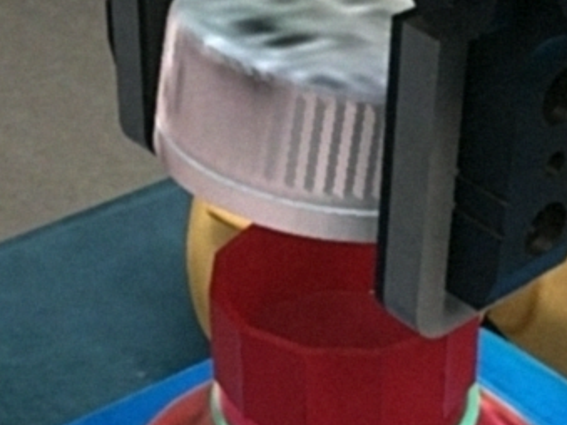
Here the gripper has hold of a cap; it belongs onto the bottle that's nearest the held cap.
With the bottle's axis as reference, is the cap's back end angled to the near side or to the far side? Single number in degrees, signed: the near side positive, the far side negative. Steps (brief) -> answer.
If it were straight, the cap would be seen about 60° from end-on
It's seen about 65° from end-on
Its back end leans 65 - 60 = 5° to the far side, so its lower end points to the near side
=> -5
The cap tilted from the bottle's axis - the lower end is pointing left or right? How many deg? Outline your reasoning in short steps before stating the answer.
Lower end at (327, 157)
10 mm back along its center line: (339, 78)
If it were straight, that would be at (327, 80)
The difference has a component of 12.4 px right
At about 8.86 px/mm, that's 12.4 / 8.86 = 1.4 mm
Its back end leans asin(1.4 / 10) = 8° that way, so its lower end points left
=> Left, 8°
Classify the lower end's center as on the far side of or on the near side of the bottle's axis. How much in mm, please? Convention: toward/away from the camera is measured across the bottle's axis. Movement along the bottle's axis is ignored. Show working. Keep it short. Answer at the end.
Lower end at (327, 157), bottle at (346, 275)
Gap along the axis ≈ 18.4 mm
Pushed straight on, it lands at (328, 287)
Its miss has a component of 12.6 px to the near side
Scale that way ≈ 4.57 px/mm
Offset = 12.6 / 4.57 = 2.8 mm
=> Near side, 2.8 mm
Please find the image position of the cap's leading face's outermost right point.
(496, 179)
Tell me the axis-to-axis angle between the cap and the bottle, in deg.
9°
